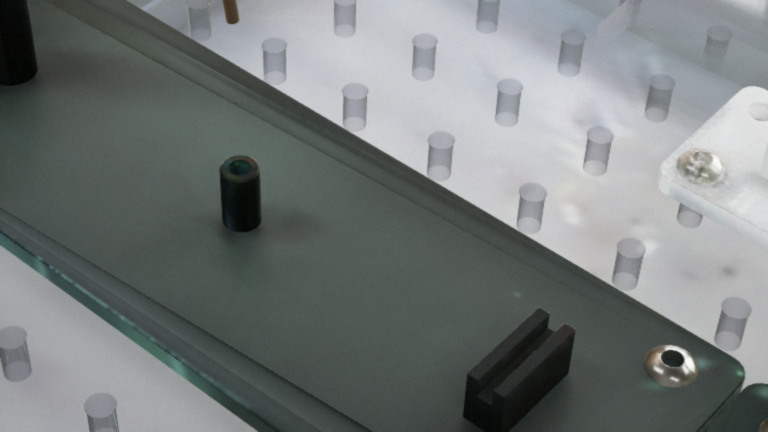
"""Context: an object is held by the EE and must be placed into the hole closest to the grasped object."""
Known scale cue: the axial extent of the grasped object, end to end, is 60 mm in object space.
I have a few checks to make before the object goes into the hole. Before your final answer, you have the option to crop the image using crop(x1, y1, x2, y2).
crop(100, 0, 350, 250)
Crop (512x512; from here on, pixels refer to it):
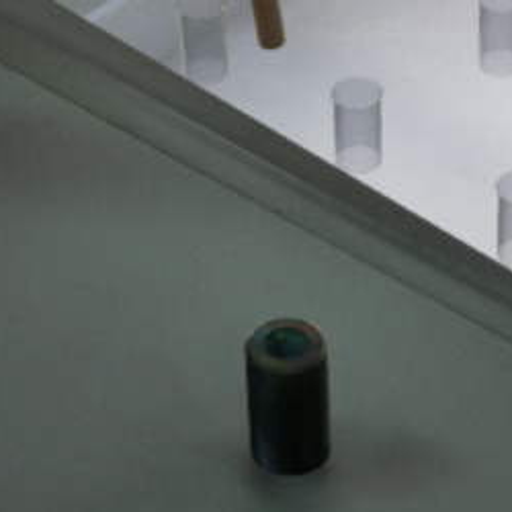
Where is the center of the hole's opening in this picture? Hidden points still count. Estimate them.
[286, 343]
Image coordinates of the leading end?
[272, 44]
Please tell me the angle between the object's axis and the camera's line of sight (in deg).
64°
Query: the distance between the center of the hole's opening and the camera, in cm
31.3 cm
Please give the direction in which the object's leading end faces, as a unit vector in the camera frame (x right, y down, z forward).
[0.11, 0.82, 0.56]
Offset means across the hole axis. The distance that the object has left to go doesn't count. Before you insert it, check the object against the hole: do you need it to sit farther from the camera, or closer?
Closer
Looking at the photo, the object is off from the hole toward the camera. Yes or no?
No
